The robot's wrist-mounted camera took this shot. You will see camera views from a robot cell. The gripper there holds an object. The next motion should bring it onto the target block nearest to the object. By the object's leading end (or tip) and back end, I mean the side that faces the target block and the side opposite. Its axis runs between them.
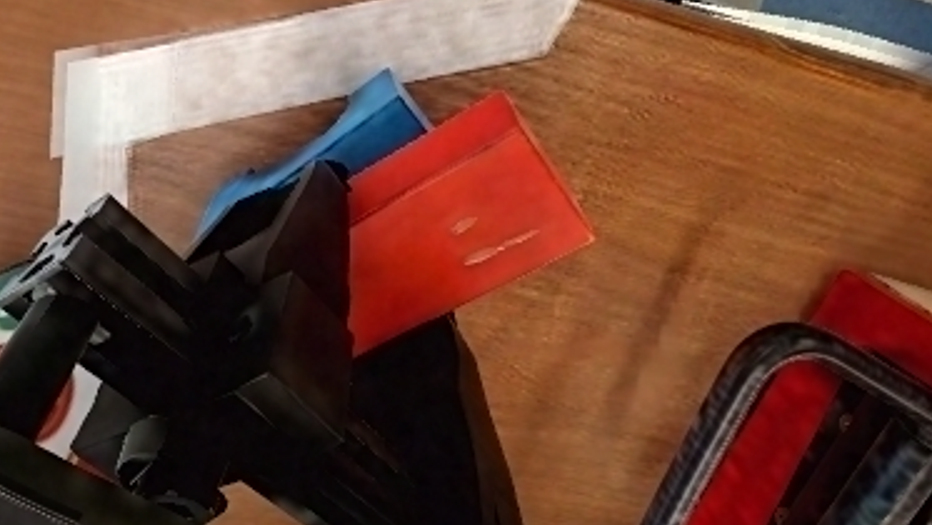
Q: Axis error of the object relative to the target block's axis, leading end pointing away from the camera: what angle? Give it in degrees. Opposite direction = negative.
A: -10
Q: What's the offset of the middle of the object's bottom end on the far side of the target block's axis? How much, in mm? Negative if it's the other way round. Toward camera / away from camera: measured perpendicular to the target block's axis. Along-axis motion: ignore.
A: 1
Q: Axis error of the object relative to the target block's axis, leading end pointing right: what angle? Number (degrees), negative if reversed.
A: 5
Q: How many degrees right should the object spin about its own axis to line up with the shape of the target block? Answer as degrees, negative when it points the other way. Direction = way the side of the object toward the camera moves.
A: -1
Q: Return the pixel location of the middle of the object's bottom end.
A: (352, 244)
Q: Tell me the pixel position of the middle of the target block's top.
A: (331, 219)
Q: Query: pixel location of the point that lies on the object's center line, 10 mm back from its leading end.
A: (350, 281)
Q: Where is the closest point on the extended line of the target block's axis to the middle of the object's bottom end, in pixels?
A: (331, 243)
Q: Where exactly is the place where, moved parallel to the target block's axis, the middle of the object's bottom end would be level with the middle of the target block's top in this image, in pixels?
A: (351, 220)
